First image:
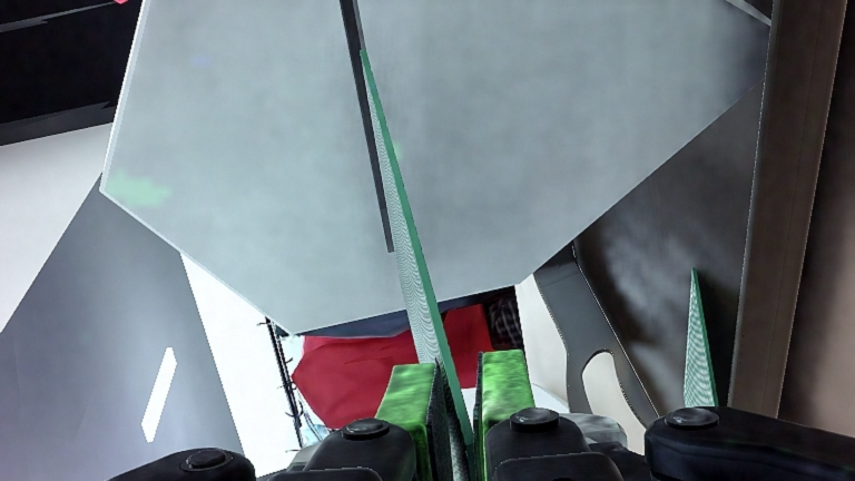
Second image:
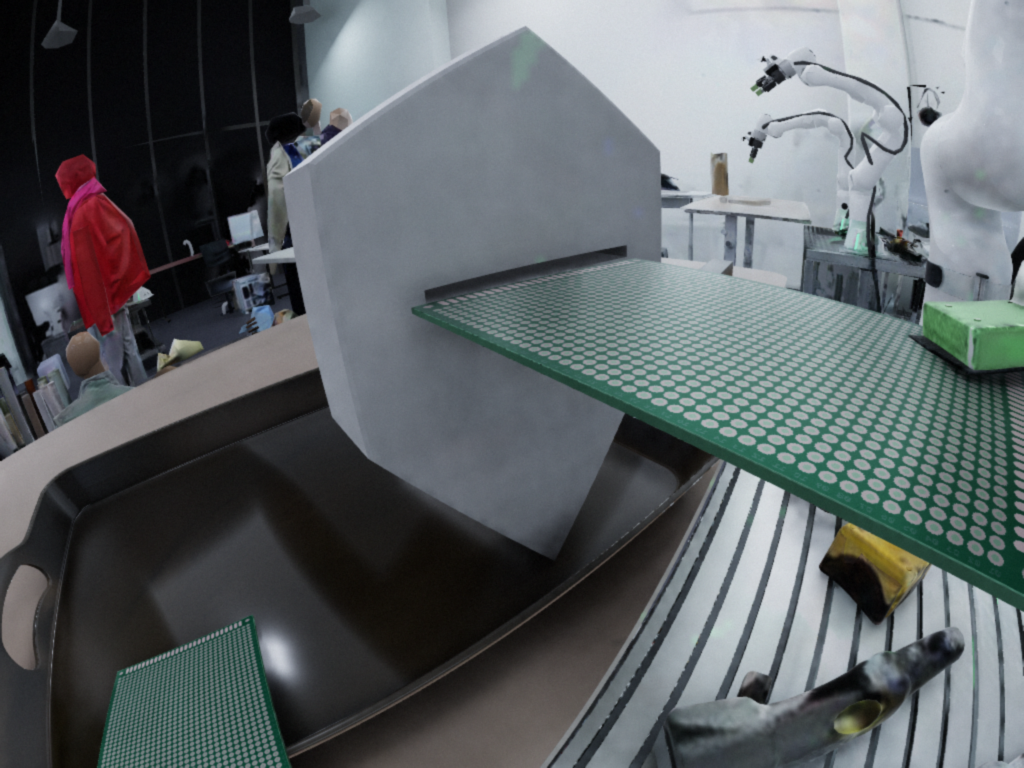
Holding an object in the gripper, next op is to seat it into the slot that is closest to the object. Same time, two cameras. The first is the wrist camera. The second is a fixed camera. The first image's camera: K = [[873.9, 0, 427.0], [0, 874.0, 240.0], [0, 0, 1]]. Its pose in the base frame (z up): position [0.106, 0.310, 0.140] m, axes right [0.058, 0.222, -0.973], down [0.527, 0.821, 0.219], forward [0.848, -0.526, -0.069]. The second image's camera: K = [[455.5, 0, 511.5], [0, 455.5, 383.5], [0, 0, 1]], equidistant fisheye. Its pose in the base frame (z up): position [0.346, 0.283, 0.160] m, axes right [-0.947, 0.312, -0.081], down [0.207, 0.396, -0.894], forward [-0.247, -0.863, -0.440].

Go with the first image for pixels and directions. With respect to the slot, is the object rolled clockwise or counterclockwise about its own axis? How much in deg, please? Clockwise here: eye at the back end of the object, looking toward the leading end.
0°

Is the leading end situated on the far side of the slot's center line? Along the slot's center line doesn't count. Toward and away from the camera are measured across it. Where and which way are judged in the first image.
Yes

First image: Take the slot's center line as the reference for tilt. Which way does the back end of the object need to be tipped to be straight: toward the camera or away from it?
The back end needs to be tipped toward the camera.
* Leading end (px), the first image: [384, 178]
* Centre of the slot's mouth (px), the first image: [373, 135]
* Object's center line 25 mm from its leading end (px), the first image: [399, 235]
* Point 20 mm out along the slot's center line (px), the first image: [384, 172]
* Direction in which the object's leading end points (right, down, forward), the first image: [-0.18, -0.63, 0.75]
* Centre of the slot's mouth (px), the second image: [544, 268]
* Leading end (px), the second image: [542, 279]
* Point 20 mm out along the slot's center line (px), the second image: [593, 277]
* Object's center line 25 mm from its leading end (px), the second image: [607, 293]
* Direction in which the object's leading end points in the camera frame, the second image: [-0.57, -0.31, 0.76]
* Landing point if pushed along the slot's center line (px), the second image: [522, 275]
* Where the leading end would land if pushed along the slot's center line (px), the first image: [380, 162]
